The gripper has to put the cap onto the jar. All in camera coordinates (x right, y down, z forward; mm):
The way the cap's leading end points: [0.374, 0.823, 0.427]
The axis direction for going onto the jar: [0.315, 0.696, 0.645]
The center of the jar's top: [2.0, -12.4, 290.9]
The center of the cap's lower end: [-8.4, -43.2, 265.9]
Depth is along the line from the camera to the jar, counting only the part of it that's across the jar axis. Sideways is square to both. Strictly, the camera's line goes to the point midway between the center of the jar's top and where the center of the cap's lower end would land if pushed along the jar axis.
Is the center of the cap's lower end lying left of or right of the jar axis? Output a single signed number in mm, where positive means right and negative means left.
3.2

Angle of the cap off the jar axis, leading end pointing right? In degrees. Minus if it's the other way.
1

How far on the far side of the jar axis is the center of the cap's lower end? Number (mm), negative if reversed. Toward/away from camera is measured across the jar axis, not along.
1.9

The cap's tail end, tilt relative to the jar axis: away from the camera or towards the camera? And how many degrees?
away, 15 deg
